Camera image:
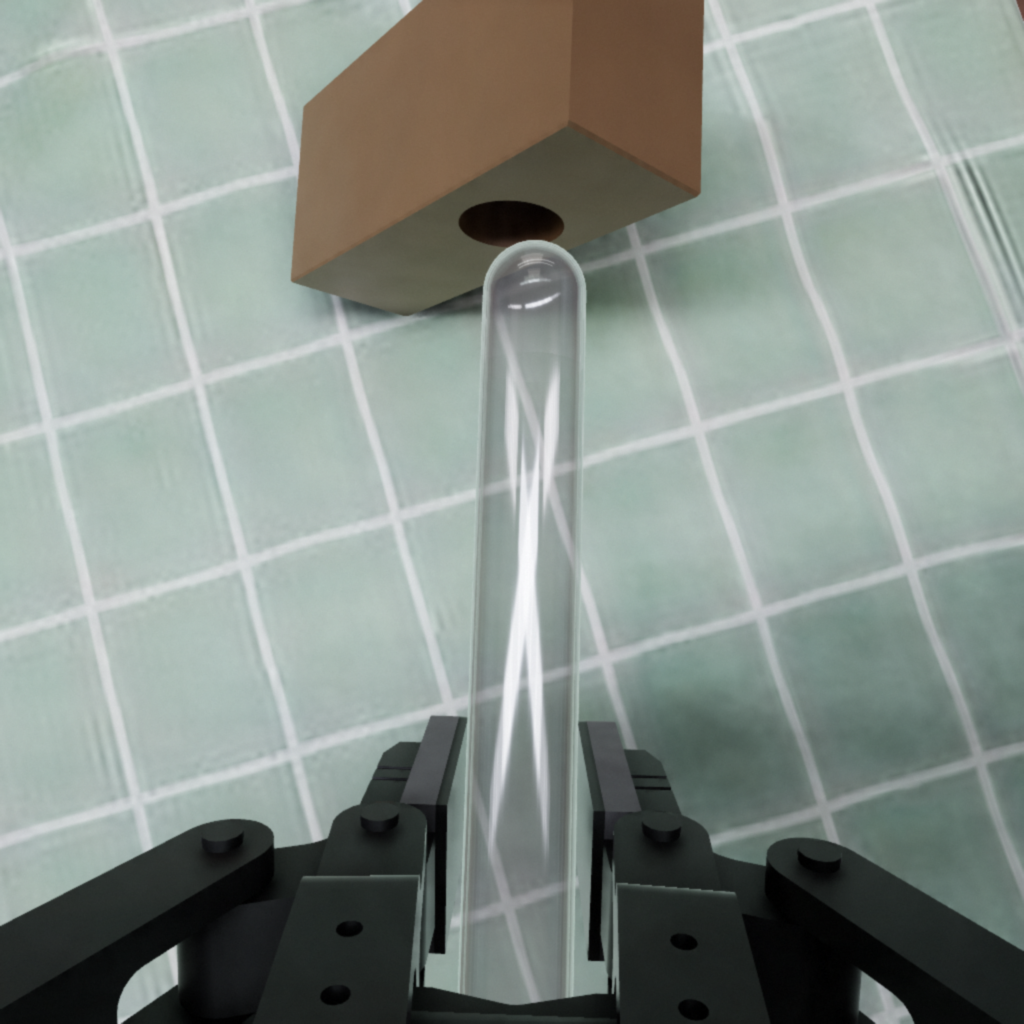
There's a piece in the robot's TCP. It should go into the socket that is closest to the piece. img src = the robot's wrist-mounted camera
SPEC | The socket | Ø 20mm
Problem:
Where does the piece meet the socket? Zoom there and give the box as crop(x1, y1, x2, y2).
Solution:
crop(290, 20, 890, 620)
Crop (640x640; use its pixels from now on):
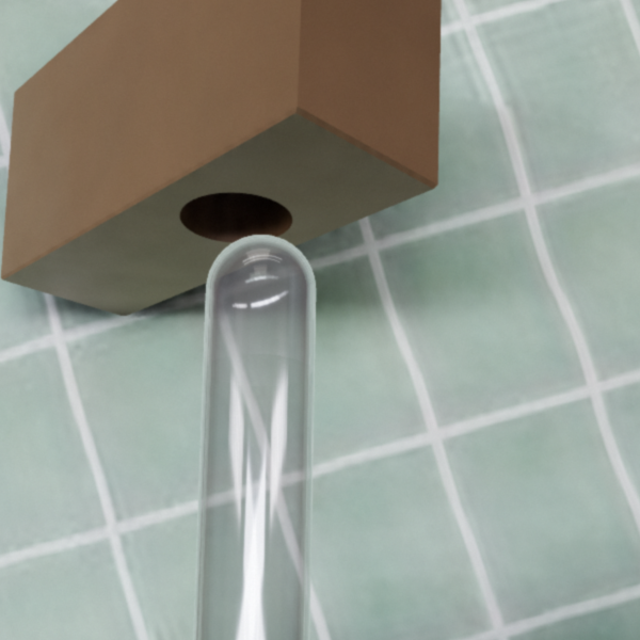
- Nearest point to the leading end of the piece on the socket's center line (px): (235, 239)
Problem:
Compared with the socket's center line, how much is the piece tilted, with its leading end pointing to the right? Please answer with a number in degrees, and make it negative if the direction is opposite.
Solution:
-1
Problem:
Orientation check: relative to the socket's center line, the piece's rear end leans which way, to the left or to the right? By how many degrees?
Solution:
Right, 1°
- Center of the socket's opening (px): (236, 219)
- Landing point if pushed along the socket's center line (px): (263, 219)
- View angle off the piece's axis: 65°
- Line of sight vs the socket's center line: 65°
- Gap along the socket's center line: 3.8 mm
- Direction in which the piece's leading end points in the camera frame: [0.03, -0.99, 0.14]
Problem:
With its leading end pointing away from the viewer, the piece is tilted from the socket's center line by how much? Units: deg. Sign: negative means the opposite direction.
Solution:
2
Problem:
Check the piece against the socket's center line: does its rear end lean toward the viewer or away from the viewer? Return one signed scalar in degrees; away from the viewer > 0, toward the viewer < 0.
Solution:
-2
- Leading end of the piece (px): (262, 240)
